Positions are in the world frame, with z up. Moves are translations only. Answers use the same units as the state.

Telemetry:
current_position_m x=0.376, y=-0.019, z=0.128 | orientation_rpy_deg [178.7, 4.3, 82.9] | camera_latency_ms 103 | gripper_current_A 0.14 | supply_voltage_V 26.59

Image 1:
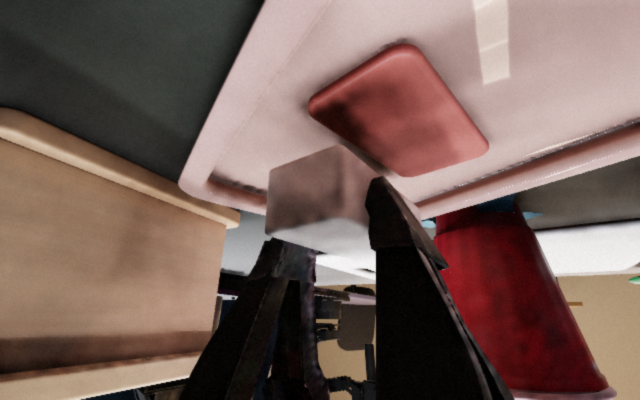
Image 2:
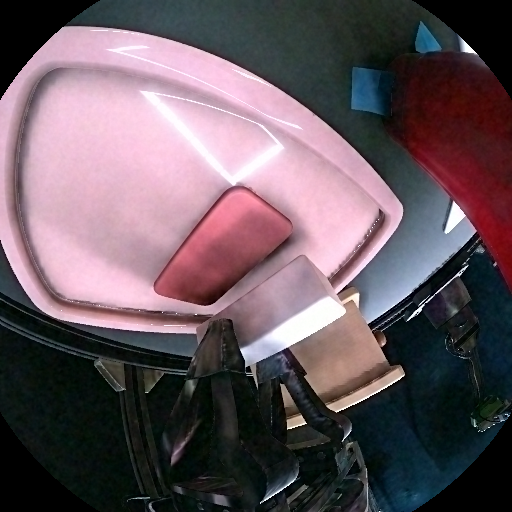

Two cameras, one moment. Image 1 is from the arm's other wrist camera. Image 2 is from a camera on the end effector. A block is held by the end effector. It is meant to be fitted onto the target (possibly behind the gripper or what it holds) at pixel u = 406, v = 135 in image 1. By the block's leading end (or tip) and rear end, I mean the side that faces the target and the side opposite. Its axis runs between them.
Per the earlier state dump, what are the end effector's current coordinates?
x=0.376, y=-0.019, z=0.128
